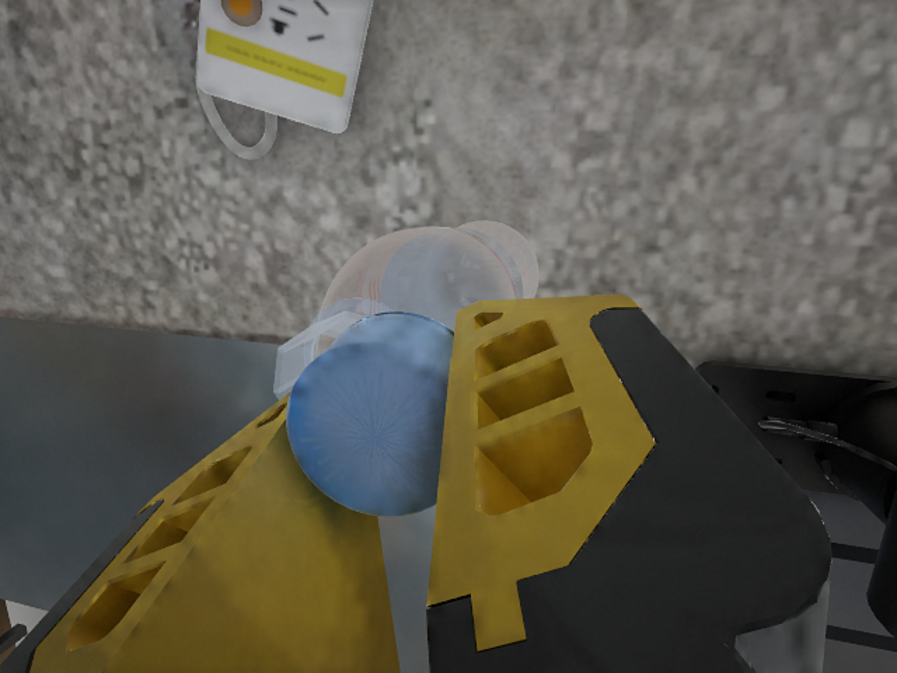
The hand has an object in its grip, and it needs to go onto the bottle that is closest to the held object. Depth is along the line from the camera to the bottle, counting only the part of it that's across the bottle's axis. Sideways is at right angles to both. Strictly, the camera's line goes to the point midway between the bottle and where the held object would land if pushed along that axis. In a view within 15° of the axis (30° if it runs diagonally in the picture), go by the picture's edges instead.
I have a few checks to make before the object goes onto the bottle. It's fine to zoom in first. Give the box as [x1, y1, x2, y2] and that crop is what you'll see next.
[130, 110, 660, 640]
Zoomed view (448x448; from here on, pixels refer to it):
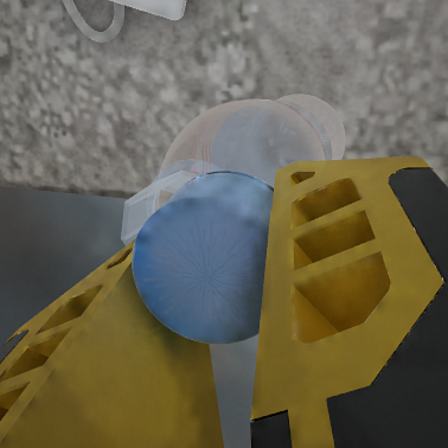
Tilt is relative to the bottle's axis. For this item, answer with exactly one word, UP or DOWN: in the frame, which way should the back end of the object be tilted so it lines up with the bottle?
UP
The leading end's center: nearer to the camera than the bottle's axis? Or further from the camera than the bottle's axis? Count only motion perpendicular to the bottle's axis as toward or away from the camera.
Nearer
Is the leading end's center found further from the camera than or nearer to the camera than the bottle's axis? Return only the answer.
Nearer
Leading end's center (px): (231, 237)
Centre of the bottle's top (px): (166, 234)
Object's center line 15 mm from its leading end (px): (212, 268)
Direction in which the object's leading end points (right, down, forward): [0.16, -0.29, 0.94]
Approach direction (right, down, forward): [0.23, -0.23, 0.94]
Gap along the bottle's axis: 4.1 mm
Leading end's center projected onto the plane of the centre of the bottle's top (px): (236, 231)
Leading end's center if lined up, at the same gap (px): (158, 239)
